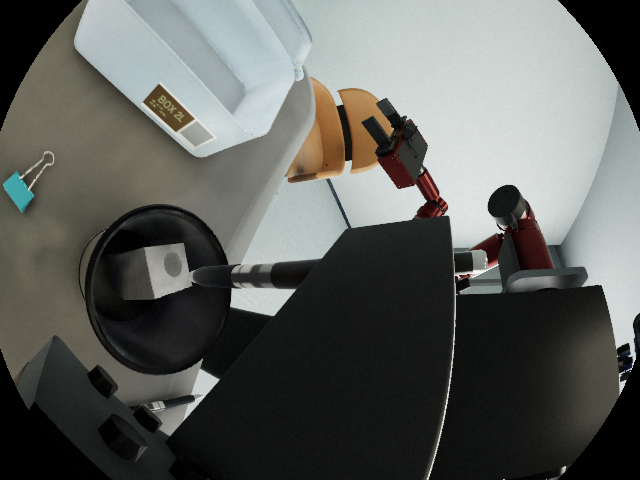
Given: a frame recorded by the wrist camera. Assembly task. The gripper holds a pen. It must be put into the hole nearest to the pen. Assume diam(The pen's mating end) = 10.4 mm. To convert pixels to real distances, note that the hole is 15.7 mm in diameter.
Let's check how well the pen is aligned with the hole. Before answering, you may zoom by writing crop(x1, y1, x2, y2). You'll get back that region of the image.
crop(140, 210, 270, 340)
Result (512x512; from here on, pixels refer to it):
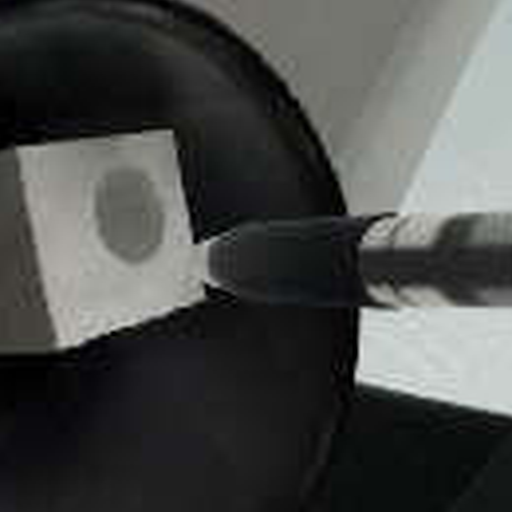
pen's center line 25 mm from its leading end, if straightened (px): [313, 245]
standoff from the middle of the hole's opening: 10.3 mm
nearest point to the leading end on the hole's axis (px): [173, 207]
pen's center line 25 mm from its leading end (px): [269, 262]
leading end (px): [190, 261]
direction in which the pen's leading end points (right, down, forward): [-0.85, 0.12, 0.52]
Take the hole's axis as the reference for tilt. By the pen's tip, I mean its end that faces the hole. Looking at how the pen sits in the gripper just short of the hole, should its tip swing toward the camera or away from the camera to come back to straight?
Its tip should swing 20° toward the camera.
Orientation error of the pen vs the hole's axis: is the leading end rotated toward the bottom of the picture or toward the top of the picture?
up
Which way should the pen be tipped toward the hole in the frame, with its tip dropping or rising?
dropping
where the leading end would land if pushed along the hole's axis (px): [147, 266]
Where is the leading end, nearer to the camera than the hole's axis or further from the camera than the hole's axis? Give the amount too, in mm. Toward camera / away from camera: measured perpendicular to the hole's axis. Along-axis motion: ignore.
2.0 mm further
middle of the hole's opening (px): [131, 215]
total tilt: 20°
